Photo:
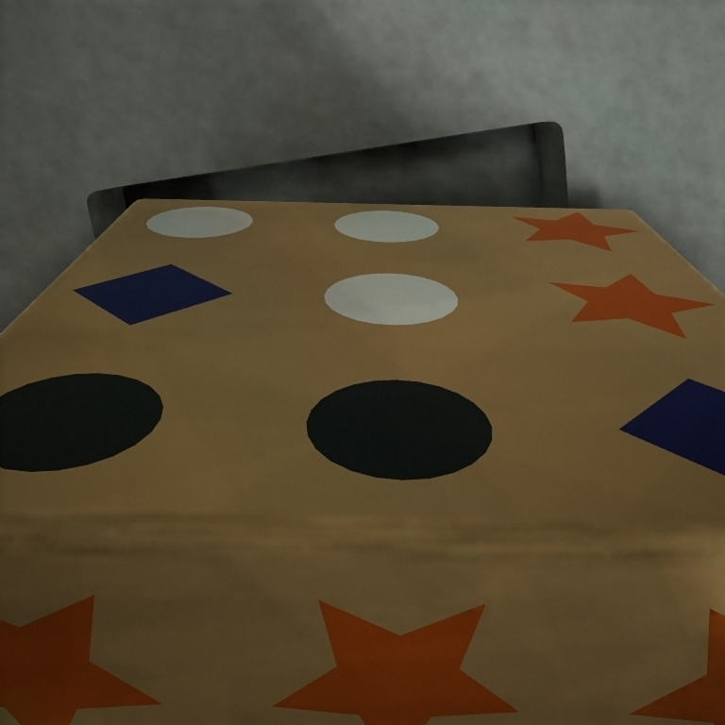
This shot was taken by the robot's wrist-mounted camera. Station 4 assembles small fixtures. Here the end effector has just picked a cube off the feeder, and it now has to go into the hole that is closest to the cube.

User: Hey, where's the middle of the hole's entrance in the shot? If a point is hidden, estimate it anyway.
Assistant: (356, 382)

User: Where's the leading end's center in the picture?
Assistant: (377, 415)

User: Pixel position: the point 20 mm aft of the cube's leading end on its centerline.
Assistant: (379, 512)

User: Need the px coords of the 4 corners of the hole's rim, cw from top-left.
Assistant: (83, 192), (563, 118), (589, 544), (187, 596)

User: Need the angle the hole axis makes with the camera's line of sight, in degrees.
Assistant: 20

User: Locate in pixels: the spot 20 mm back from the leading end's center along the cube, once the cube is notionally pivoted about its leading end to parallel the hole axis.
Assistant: (382, 486)

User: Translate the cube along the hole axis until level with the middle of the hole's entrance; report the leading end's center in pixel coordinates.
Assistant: (376, 401)

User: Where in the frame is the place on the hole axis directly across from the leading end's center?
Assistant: (355, 395)

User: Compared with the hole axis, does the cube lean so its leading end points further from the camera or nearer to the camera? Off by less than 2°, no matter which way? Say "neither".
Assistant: Nearer

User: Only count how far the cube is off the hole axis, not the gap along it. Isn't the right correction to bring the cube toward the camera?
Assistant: Yes

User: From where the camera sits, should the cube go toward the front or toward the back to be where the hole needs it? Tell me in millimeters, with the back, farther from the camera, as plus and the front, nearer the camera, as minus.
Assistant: -3.0 mm

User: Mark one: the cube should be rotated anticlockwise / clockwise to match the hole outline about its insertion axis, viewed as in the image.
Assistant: anticlockwise

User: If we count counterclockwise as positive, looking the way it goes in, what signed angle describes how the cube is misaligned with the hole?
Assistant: -10°

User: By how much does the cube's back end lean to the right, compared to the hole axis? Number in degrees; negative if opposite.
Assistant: -1

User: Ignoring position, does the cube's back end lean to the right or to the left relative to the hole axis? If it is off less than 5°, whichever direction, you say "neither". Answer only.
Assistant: neither

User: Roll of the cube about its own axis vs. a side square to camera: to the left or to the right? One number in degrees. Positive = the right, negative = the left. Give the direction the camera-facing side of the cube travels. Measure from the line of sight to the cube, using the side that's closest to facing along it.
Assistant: 2
